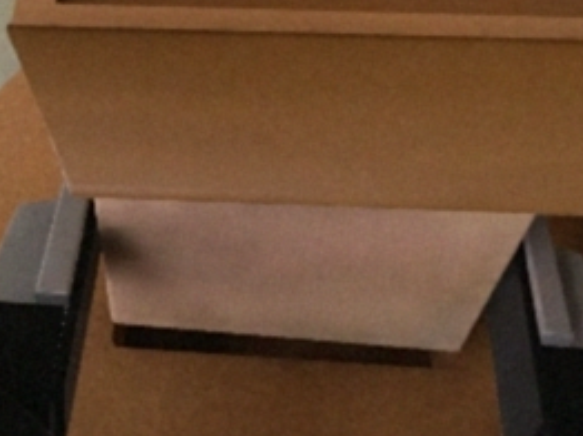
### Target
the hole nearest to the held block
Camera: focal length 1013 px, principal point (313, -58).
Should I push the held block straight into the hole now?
No. Tilt the held block's rear end 3° farther from the camera, pivoting on its leading end. Then guide it straight in.

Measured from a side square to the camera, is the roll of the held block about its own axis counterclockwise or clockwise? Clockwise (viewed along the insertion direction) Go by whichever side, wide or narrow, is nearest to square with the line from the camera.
counterclockwise
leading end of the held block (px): (293, 176)
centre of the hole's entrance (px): (289, 198)
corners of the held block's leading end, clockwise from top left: (155, 29), (439, 52), (459, 352), (110, 331)
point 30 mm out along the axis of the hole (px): (302, 110)
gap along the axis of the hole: 8.5 mm
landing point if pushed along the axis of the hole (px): (290, 198)
